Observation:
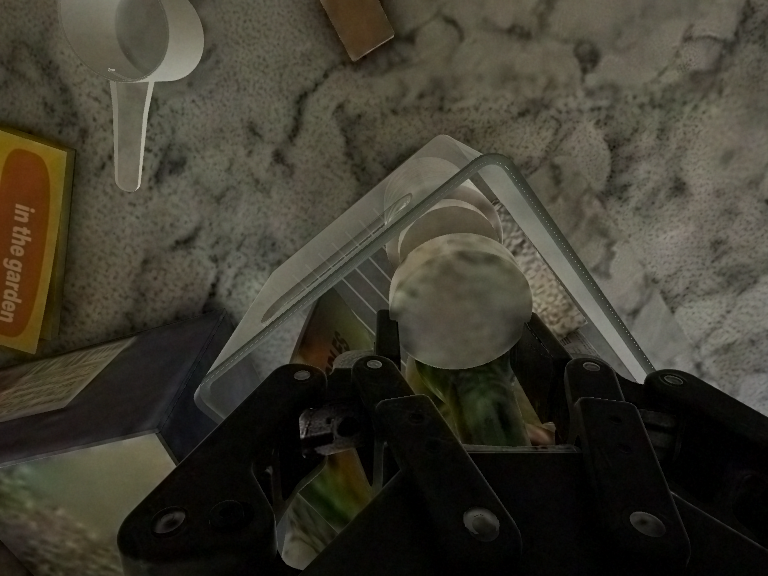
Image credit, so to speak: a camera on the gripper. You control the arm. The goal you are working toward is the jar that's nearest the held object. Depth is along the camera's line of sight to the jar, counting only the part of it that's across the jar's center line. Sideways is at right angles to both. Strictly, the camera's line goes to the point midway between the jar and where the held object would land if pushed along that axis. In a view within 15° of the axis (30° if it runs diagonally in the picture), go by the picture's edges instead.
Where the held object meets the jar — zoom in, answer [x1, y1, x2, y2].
[330, 110, 600, 380]
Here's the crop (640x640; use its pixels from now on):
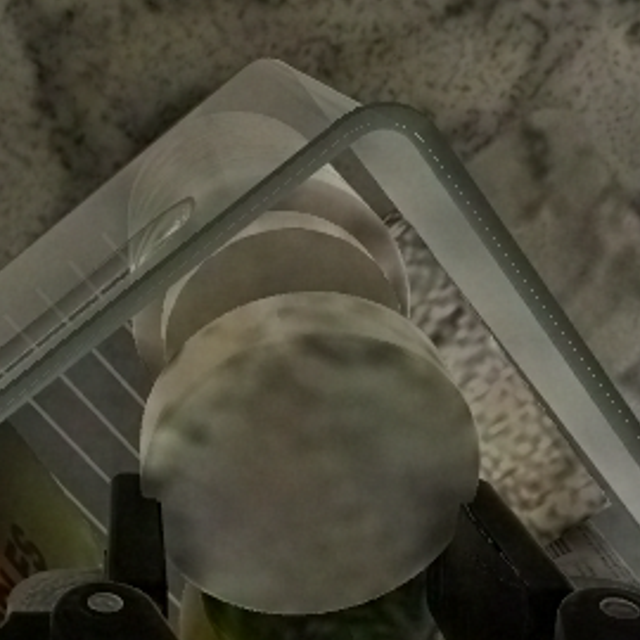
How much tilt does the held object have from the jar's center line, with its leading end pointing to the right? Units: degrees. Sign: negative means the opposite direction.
3
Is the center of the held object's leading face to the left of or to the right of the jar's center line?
left
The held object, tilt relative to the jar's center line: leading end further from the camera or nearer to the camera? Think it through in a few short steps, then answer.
Leading end at (298, 435)
10 mm back along its center line: (307, 471)
If it were straight, that would be at (308, 464)
The difference has a component of 6.3 px further from the camera
At about 6.38 px/mm, that's 6.3 / 6.38 = 1.0 mm
Its back end leans asin(1.0 / 10) = 6° that way, so its leading end points nearer to the camera
Answer: nearer
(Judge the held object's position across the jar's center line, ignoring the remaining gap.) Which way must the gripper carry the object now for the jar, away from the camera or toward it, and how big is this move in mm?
Toward the camera, 2.6 mm.
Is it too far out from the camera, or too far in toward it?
Too far out from the camera, 2.6 mm.
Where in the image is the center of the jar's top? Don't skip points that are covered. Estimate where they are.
(284, 346)
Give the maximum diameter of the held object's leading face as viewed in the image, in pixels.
320 px
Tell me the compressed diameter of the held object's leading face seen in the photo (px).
265 px
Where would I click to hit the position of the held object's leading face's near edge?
(244, 300)
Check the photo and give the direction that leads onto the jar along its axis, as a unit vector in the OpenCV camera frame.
[-0.01, -0.40, 0.92]
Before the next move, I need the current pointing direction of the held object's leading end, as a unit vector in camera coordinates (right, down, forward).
[-0.01, -0.50, 0.87]
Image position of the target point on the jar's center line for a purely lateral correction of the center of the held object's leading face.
(311, 412)
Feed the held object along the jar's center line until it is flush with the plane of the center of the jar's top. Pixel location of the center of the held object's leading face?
(272, 366)
